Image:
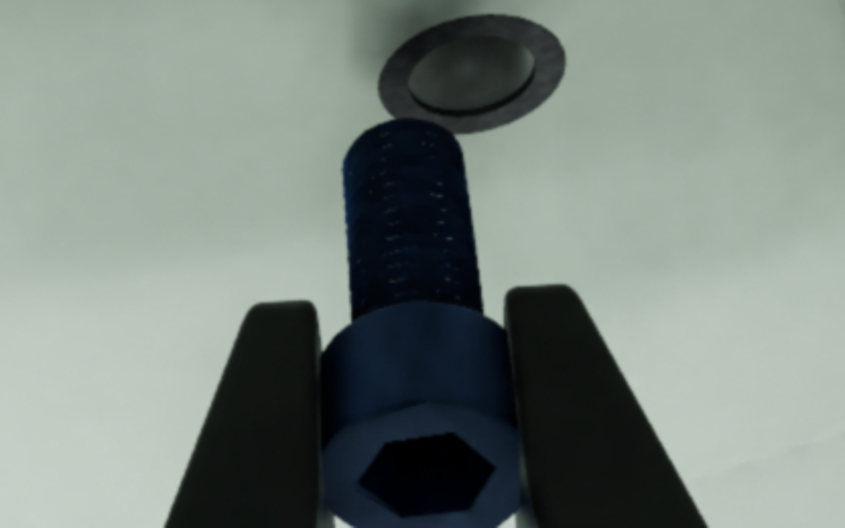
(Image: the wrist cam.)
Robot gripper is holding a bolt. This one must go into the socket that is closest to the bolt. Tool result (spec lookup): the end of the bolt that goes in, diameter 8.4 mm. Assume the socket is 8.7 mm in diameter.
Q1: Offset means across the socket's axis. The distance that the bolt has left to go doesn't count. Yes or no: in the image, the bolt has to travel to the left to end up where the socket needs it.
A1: No
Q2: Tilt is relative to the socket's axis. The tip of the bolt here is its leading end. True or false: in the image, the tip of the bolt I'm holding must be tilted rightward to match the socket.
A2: False
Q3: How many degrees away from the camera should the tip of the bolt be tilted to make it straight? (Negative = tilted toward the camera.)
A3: -16°
